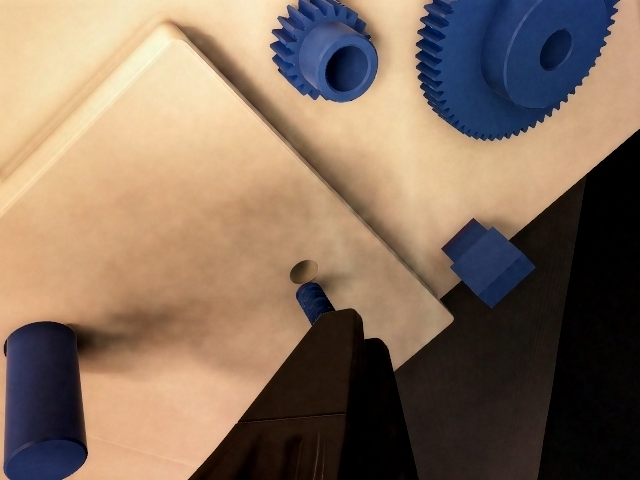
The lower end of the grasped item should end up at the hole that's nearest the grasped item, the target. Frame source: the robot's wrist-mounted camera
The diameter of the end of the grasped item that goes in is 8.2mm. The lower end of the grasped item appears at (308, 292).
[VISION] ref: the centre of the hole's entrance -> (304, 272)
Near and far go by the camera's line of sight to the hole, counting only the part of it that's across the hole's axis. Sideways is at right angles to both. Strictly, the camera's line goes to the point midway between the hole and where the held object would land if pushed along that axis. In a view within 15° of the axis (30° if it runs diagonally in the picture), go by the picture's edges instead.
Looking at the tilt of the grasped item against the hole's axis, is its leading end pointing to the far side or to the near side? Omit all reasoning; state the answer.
far side

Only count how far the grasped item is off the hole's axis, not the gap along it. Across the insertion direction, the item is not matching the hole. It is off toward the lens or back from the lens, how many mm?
Back from the lens, 6.3 mm.

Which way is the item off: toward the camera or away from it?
Away from the camera, 6.3 mm.
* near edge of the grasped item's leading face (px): (302, 283)
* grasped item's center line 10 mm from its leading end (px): (319, 311)
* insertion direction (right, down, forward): [-0.40, -0.57, 0.72]
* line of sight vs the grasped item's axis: 41.2 degrees
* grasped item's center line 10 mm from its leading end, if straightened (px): (321, 314)
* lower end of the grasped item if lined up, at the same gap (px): (306, 276)
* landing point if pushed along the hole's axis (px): (305, 288)
